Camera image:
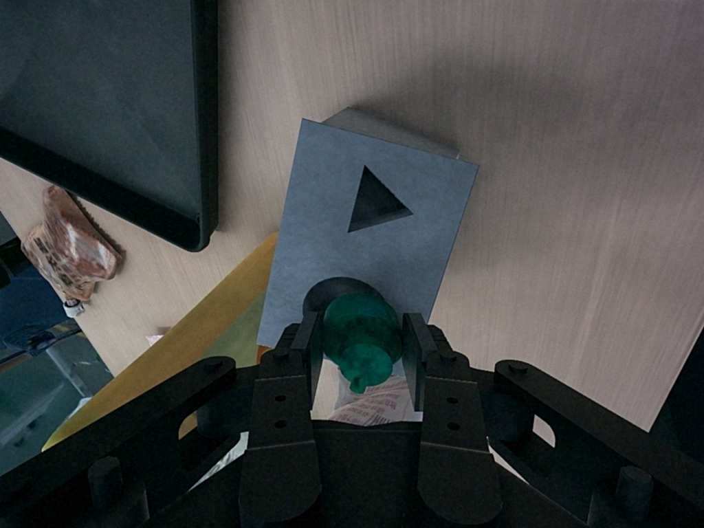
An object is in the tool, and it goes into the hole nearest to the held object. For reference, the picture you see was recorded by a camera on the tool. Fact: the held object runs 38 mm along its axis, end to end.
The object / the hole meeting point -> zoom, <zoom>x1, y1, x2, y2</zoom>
<zoom>270, 190, 500, 420</zoom>
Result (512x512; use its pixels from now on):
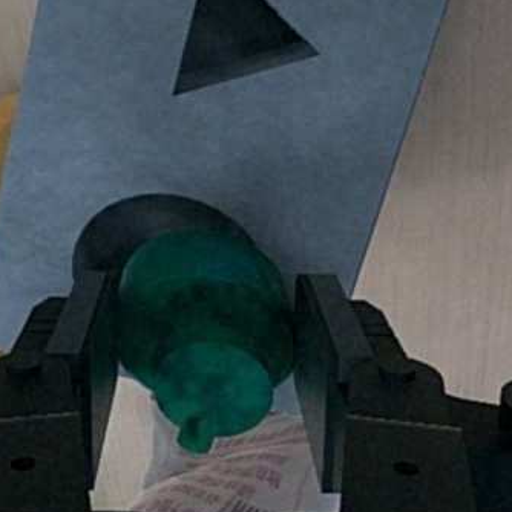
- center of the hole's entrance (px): (170, 274)
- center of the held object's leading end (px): (205, 296)
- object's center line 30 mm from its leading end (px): (211, 371)
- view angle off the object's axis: 25.0°
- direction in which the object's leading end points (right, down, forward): [-0.01, -0.28, 0.96]
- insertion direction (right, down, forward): [0.00, -0.26, 0.96]
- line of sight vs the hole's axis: 22.6°
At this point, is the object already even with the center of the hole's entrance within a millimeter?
yes
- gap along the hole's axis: 0.3 mm
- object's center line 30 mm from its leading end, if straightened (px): (210, 369)
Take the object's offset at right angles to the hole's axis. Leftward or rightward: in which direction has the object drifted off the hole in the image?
Rightward
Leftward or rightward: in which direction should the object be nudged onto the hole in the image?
Leftward
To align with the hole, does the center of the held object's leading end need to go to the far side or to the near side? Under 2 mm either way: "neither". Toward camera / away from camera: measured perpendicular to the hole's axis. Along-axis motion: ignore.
near side
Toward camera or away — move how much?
5.0 mm toward the camera.
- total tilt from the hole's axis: 0.8°
